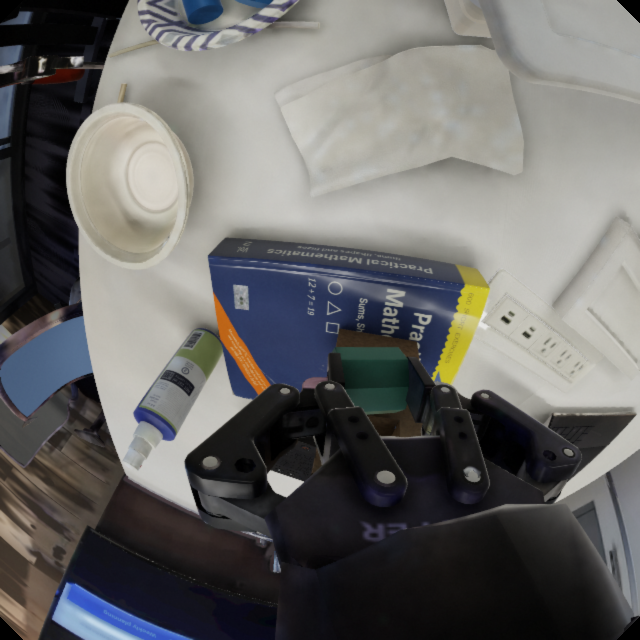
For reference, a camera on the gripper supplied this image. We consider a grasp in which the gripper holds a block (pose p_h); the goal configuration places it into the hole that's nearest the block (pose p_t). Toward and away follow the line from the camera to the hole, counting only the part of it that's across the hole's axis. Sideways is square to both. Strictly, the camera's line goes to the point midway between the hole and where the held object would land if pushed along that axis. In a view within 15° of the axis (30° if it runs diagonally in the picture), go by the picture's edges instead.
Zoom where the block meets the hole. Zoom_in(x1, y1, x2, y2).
zoom_in(240, 290, 440, 490)
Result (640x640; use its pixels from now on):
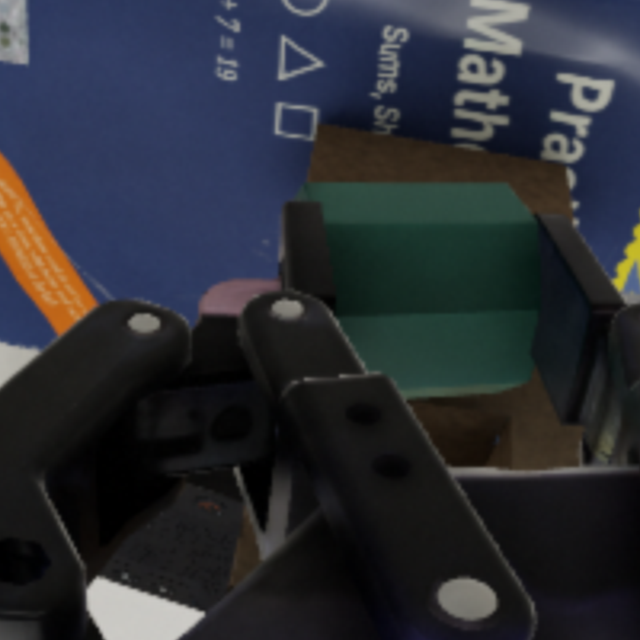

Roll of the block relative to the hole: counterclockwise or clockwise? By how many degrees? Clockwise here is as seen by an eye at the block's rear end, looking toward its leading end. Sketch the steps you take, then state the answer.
Across its leading end, its midline runs from x=289, y=377 to x=485, y=369
Matched to the hole, that would run from x=288, y=361 to x=490, y=385
So it's rolled about 15° counterclockwise
=> 15 degrees counterclockwise

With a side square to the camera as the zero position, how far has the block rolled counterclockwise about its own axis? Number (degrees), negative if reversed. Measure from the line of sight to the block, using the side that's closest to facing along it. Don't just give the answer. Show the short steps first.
Across its leading end, its midline runs from x=289, y=377 to x=485, y=369
Square to the camera, that would run from x=290, y=355 to x=490, y=390
So it's rolled about 21° counterclockwise
=> 21

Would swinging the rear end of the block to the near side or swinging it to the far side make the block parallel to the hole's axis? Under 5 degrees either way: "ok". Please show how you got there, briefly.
Leading end at x=390, y=374
30 mm back along its center line: x=414, y=240
If it were straight, that would be at x=422, y=270
The difference has a component of 30.8 px to the far side
At about 3.97 px/mm, that's 30.8 / 3.97 = 7.8 mm
Its rear end leans asin(7.8 / 30) = 15° that way, so its leading end points to the near side
=> near side

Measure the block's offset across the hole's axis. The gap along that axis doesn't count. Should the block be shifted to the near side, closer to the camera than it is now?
Yes

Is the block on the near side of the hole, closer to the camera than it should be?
No

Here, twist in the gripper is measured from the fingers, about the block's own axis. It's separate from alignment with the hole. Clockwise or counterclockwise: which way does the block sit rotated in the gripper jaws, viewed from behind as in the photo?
Counterclockwise

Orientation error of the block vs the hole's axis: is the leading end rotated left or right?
right

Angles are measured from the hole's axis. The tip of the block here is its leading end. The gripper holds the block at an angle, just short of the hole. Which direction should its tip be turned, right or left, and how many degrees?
Left, 6 degrees

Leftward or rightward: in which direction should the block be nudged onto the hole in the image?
Rightward

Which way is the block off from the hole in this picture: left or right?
left
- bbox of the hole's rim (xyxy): [284, 385, 510, 586]
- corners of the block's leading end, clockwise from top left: x=281, y=349, x=470, y=343, x=500, y=397, x=297, y=407
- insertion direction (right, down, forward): [-0.09, 0.80, 0.60]
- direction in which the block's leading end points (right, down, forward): [-0.08, 0.93, 0.35]
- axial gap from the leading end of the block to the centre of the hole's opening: 11.6 mm
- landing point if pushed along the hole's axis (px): x=379, y=407
